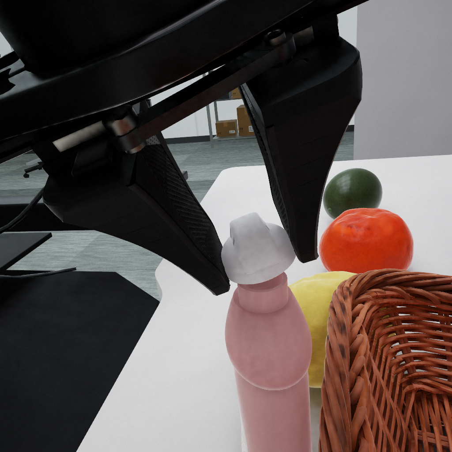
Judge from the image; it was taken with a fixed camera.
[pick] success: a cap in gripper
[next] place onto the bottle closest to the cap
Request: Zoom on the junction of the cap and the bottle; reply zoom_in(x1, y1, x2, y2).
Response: zoom_in(190, 180, 330, 320)
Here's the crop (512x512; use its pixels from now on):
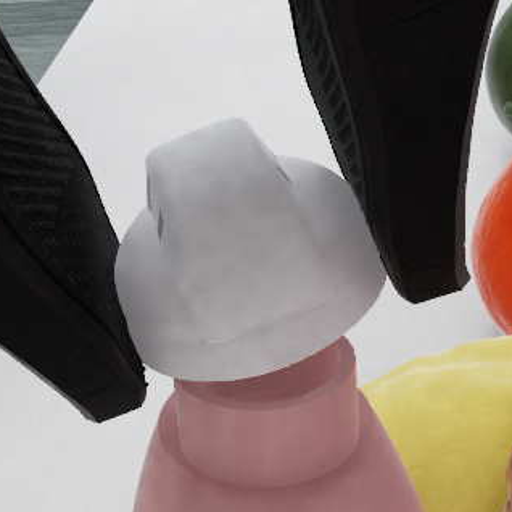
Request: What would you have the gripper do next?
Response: Swing the cap's top 13.9° right and 3.8° to the far side, pivoting on its lower end. Shift the cap 4 mm to the near side. Then guide it straight on.
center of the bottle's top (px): (262, 359)
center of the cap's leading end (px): (258, 300)
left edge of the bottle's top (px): (170, 365)
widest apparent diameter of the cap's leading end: 270 px
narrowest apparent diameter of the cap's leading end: 142 px
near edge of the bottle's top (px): (266, 410)
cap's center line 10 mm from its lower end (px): (228, 221)
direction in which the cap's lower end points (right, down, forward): [0.34, 0.84, 0.42]
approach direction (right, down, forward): [0.10, 0.92, 0.39]
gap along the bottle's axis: 5 mm
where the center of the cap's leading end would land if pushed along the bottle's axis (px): (261, 339)
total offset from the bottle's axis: 4 mm
